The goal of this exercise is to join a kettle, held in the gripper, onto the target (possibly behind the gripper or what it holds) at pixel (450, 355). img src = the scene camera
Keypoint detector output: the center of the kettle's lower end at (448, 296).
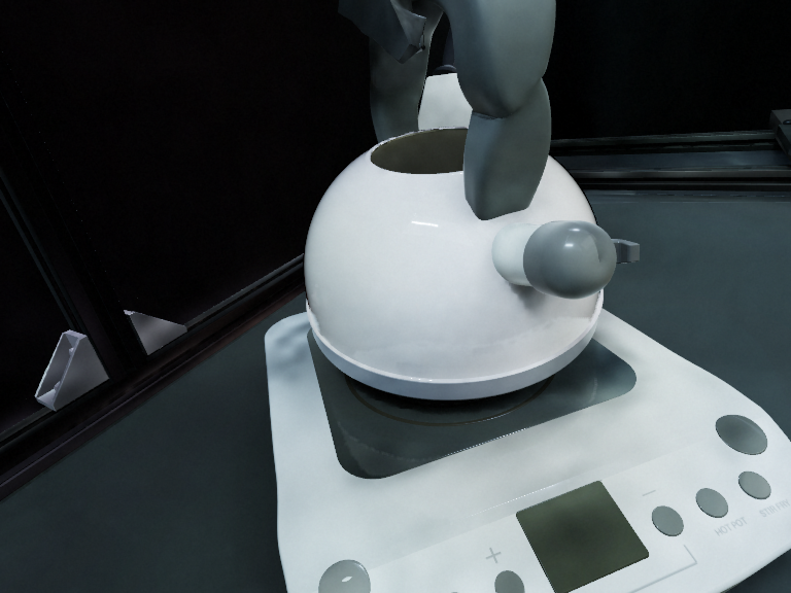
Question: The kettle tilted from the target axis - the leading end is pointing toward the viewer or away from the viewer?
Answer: Away
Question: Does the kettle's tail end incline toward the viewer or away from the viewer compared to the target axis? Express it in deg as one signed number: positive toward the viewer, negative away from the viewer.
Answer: 7
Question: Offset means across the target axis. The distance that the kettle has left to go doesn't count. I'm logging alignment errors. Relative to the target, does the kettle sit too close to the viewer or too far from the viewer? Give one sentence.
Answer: It sits too far from the viewer.
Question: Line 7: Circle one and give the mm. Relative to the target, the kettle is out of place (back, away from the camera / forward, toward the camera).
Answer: Back, away from the camera, 21.9 mm
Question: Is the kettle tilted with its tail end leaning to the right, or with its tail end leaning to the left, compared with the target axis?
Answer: Right
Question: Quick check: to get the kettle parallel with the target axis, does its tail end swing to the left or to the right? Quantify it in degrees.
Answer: 2° left
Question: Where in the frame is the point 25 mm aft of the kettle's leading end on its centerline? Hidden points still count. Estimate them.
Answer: (446, 248)
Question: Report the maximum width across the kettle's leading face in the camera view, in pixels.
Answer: 287
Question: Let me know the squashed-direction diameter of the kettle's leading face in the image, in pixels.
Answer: 169
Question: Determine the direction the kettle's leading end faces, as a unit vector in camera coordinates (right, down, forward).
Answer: [0.11, 0.82, 0.57]
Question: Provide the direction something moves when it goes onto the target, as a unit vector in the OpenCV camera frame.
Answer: [0.14, 0.88, 0.45]
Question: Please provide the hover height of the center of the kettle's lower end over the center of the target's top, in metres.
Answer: 0.0169
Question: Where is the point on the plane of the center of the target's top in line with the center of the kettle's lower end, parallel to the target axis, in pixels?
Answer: (451, 328)
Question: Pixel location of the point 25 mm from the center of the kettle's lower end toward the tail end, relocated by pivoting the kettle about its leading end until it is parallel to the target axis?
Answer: (443, 244)
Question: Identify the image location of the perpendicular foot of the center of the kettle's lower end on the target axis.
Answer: (447, 321)
